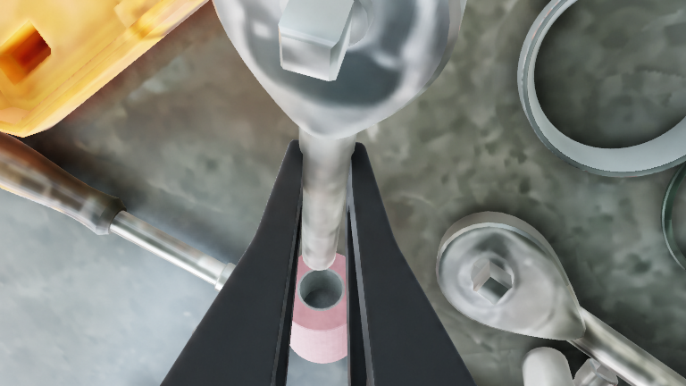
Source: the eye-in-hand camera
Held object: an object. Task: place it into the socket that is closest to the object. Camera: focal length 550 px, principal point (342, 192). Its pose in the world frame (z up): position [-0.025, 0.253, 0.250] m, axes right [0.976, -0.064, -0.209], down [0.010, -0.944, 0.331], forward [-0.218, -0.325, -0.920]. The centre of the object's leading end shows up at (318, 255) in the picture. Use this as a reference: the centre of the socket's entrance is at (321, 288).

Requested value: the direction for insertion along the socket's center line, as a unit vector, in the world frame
[-0.17, -0.81, -0.56]
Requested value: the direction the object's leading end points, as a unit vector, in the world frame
[-0.26, -0.70, -0.67]
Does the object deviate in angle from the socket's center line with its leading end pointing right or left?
left
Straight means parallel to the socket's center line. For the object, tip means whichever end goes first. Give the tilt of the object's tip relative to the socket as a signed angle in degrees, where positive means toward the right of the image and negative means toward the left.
-3°
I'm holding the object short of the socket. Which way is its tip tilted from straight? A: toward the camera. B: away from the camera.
B
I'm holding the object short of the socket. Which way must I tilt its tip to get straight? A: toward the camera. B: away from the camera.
A
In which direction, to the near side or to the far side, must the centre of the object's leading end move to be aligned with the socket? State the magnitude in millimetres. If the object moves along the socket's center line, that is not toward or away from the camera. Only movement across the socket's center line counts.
0 mm
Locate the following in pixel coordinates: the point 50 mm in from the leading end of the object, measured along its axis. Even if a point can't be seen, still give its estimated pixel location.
(323, 200)
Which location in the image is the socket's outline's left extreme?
(299, 290)
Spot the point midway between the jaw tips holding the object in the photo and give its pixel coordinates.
(326, 151)
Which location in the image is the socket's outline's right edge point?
(342, 286)
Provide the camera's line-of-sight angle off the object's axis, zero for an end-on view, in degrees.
19°
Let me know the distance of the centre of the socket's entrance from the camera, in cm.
23.6 cm
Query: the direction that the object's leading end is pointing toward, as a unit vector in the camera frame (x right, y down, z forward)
[-0.07, 0.43, 0.90]
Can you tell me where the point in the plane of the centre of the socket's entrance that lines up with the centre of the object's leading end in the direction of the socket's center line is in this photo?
(321, 289)
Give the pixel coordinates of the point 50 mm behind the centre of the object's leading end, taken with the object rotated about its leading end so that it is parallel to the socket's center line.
(313, 175)
